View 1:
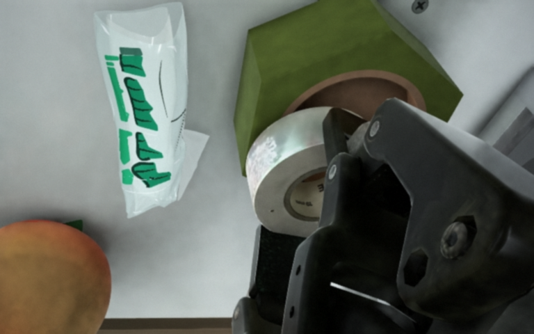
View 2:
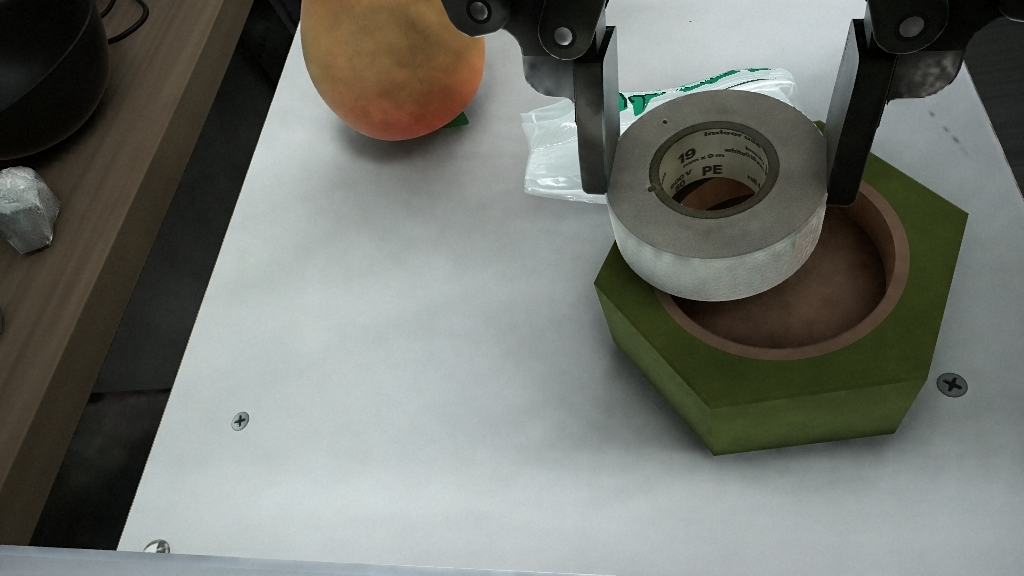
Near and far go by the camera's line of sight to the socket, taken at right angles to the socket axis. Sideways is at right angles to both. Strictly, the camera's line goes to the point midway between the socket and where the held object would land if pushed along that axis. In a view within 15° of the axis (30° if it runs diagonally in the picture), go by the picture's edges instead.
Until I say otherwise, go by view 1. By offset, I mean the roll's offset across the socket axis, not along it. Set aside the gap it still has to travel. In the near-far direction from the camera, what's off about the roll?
It's too far from the camera.

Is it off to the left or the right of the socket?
left

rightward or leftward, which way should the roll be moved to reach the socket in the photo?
rightward

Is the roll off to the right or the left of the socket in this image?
The left
